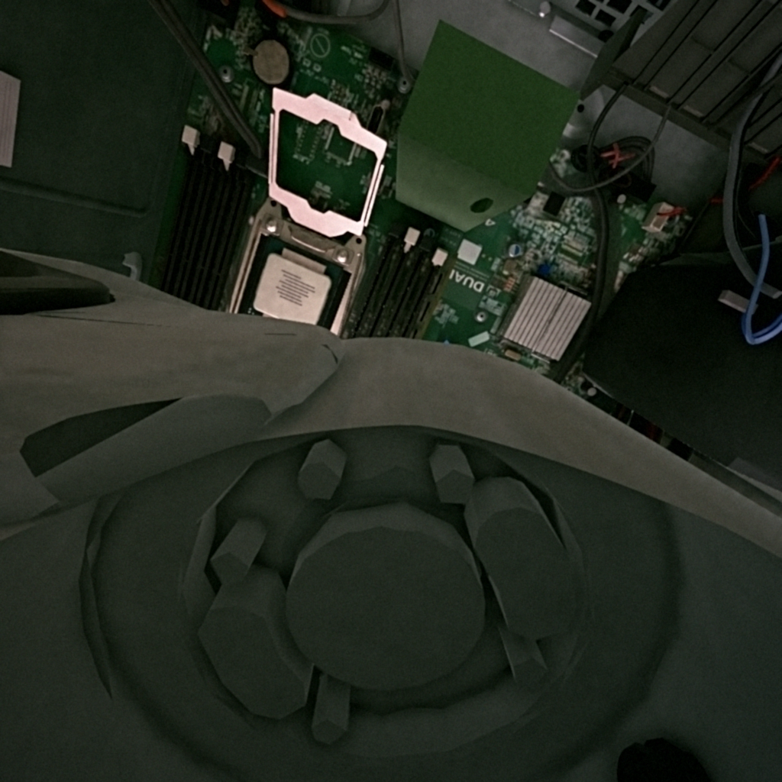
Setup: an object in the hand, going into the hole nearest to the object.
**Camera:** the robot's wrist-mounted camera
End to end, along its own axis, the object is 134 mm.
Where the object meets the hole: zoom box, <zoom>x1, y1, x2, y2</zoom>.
<zoom>310, 70, 580, 340</zoom>
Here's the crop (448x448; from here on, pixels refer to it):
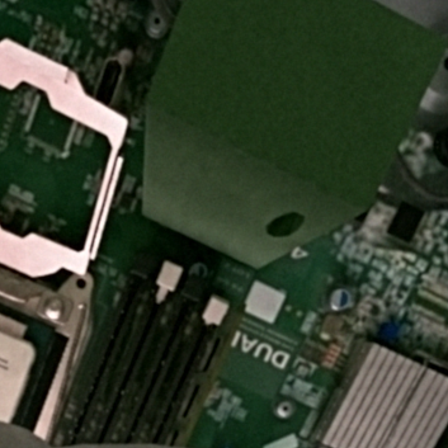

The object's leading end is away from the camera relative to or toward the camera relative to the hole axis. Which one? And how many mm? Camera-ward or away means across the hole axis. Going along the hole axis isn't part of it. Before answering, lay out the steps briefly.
Leading end at (235, 309), hole at (283, 225)
Gap along the axis ≈ 23.4 mm
Pushed straight in, it lands at (275, 219)
Its miss has a component of 2.5 px toward the camera
Scale that way ≈ 0.92 px/mm
Offset = 2.5 / 0.92 = 2.7 mm
So: Toward, 2.7 mm

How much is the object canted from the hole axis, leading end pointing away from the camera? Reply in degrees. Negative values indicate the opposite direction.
6
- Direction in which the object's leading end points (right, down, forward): [0.40, -0.90, -0.18]
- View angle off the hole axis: 78°
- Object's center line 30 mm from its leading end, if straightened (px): (187, 415)
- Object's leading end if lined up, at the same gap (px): (243, 314)
